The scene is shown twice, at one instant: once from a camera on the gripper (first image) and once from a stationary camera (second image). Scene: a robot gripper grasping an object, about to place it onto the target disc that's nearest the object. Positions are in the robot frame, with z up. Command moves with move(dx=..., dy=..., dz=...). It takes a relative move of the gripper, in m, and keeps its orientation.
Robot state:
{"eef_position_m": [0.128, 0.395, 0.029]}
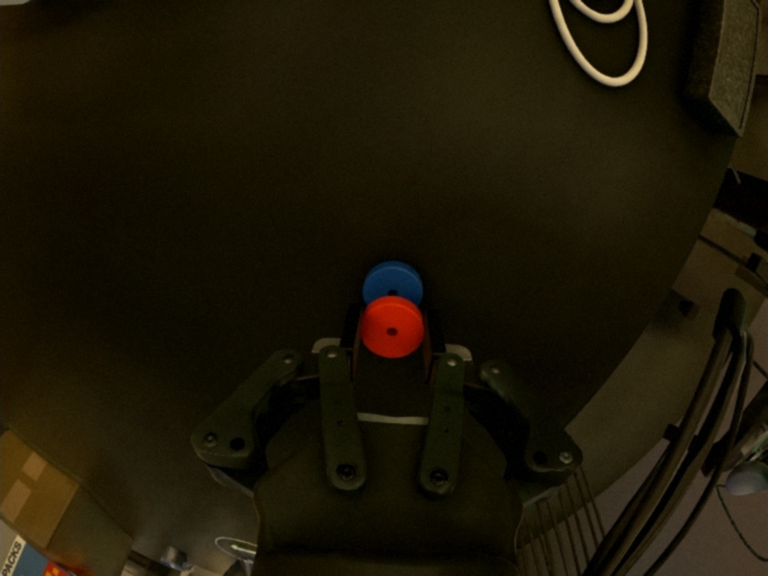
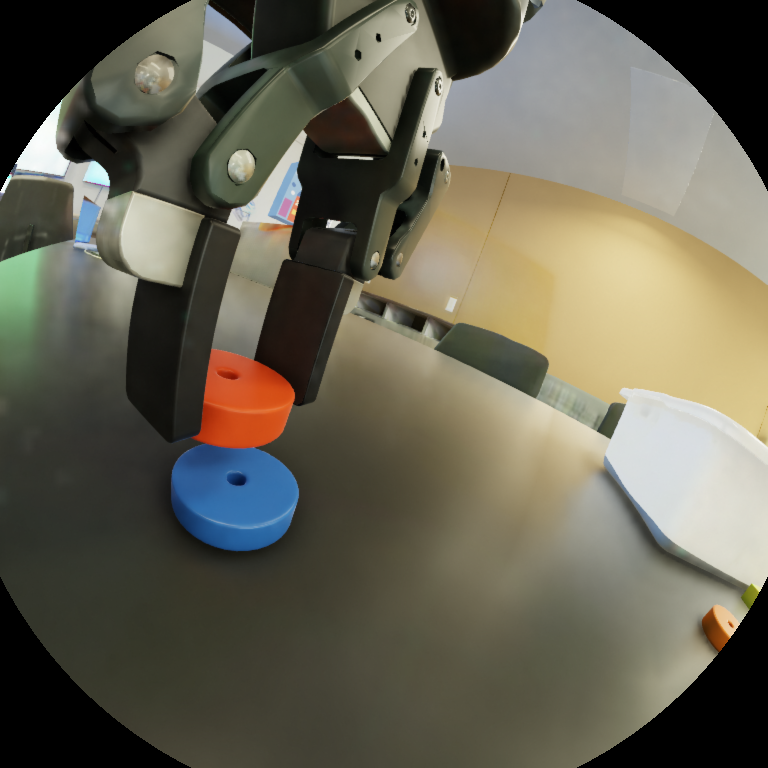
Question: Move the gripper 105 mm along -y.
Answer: move(dx=0.000, dy=-0.105, dz=0.000)
